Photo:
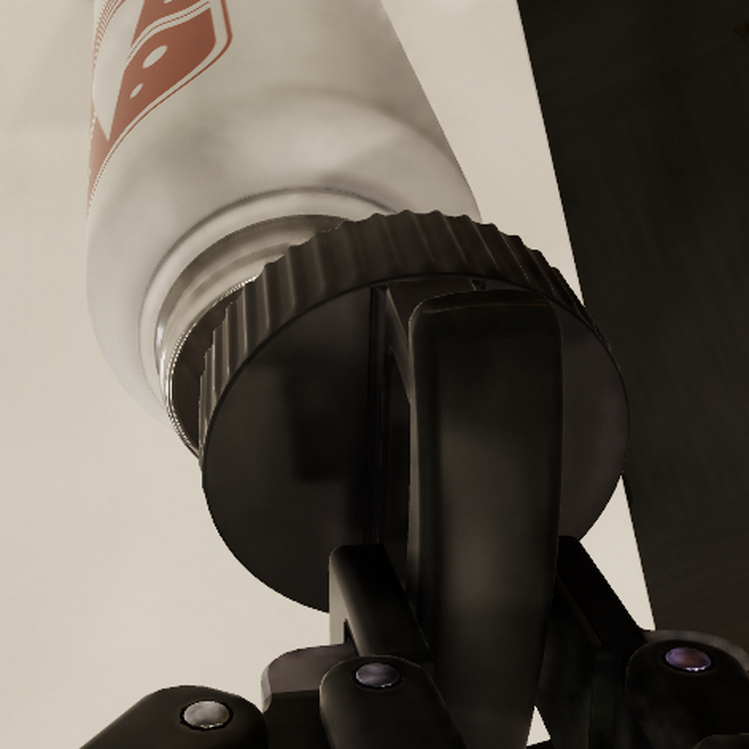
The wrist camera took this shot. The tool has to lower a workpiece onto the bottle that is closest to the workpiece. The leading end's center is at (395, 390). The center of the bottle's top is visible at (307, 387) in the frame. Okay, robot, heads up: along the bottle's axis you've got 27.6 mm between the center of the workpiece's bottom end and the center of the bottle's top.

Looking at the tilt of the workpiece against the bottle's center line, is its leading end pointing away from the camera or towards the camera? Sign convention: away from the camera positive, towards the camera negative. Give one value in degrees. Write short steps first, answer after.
Leading end at (395, 390)
50 mm back along its center line: (451, 584)
If it were straight, that would be at (455, 600)
The difference has a component of 15.5 px towards the camera
At about 4.74 px/mm, that's 15.5 / 4.74 = 3.3 mm
Its tail end leans asin(3.3 / 50) = 4° that way, so its leading end points away from the camera
=> +4

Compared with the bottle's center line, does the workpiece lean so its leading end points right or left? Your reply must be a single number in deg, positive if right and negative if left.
0

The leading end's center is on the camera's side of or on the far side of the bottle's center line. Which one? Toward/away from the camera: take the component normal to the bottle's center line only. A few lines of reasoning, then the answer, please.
Leading end at (395, 390), bottle at (307, 387)
Gap along the axis ≈ 27.6 mm
Pushed straight on, it lands at (370, 303)
Its miss has a component of 66.1 px towards the camera
Scale that way ≈ 4.16 px/mm
Offset = 66.1 / 4.16 = 15.9 mm
=> camera's side
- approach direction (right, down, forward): [-0.09, -0.65, 0.75]
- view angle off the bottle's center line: 37°
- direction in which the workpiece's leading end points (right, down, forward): [-0.07, -0.60, 0.79]
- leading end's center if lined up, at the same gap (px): (325, 477)
